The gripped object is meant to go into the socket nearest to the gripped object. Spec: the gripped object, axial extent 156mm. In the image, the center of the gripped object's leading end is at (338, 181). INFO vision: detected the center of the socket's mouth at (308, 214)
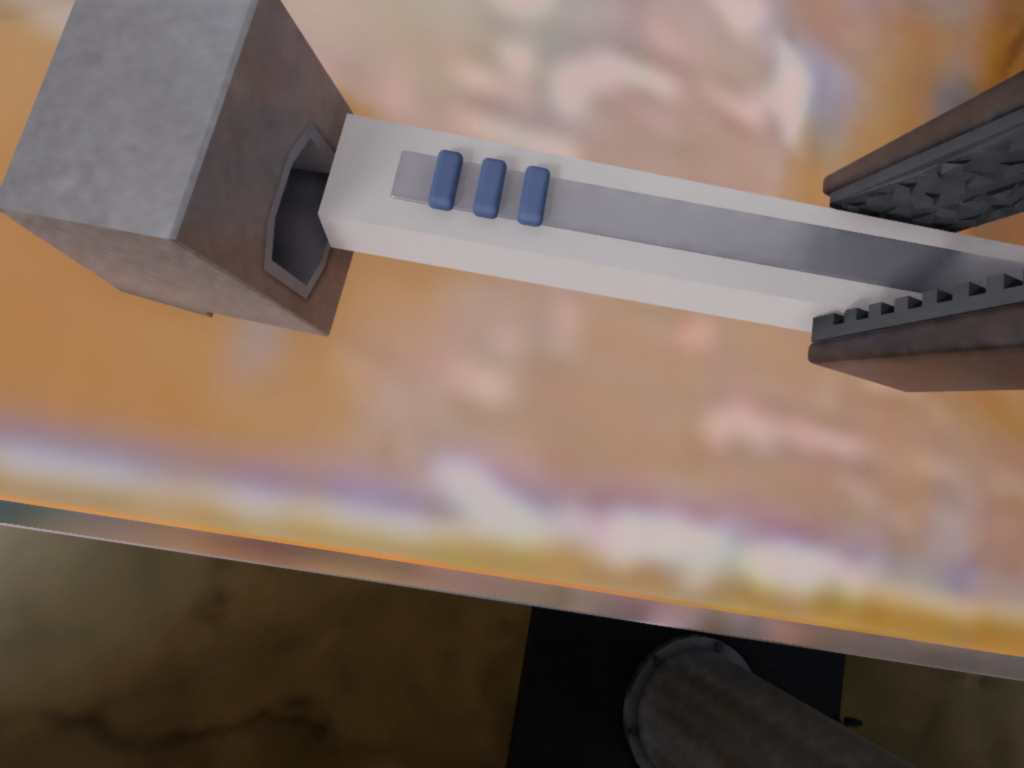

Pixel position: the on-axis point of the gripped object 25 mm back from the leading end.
(488, 208)

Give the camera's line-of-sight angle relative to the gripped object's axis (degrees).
74

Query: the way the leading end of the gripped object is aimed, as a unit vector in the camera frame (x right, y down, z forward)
[-0.99, -0.17, -0.02]

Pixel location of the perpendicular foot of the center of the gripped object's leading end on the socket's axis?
(330, 218)

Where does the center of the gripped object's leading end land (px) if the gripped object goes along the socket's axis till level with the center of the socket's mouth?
(316, 178)

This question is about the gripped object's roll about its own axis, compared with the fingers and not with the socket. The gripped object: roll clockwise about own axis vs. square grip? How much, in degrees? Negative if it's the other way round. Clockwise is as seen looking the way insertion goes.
8

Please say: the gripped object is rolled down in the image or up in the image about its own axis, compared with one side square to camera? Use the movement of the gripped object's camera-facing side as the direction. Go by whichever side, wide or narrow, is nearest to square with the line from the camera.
Up

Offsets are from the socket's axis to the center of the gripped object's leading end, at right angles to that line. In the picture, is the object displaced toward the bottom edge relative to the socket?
No

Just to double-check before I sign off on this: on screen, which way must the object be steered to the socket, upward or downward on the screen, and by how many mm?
Downward, 6.0 mm

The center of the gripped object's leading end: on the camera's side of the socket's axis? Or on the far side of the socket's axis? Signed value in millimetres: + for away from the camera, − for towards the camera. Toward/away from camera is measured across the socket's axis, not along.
1.8

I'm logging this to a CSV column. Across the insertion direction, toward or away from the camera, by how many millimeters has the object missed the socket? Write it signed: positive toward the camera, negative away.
-1.8

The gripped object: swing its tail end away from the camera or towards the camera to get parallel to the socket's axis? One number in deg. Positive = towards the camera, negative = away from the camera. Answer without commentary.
12

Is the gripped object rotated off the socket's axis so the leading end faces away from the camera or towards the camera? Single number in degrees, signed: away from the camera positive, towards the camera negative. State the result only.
-12

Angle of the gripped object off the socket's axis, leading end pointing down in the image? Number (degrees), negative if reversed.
-1
